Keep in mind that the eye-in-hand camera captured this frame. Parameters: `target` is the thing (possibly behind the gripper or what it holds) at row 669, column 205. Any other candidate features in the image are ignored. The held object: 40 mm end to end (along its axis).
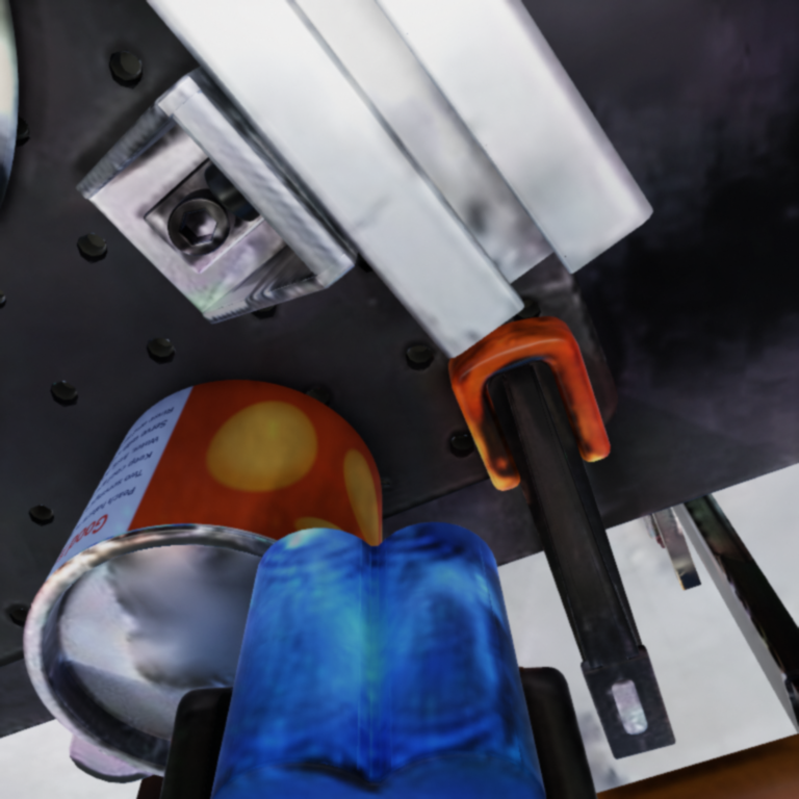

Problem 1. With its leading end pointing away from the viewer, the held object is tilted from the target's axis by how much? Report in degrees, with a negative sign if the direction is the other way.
1
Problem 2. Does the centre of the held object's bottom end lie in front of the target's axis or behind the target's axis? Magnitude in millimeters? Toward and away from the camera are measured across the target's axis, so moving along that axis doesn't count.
in front, 26.3 mm
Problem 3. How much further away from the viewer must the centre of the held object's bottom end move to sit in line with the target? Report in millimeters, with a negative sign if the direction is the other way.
26.3
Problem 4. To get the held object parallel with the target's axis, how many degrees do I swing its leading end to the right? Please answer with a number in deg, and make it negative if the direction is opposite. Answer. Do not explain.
0
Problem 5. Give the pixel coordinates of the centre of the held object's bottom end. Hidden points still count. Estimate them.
x=380, y=617
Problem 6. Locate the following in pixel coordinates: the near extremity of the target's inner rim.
x=212, y=546
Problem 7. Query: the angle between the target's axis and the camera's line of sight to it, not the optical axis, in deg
49°
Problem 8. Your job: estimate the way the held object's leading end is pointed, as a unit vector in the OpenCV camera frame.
[-0.03, -0.46, 0.89]
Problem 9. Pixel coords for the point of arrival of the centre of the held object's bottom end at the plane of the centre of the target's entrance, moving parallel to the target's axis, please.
x=379, y=575
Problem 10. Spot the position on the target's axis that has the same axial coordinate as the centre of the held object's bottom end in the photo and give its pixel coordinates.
x=195, y=714
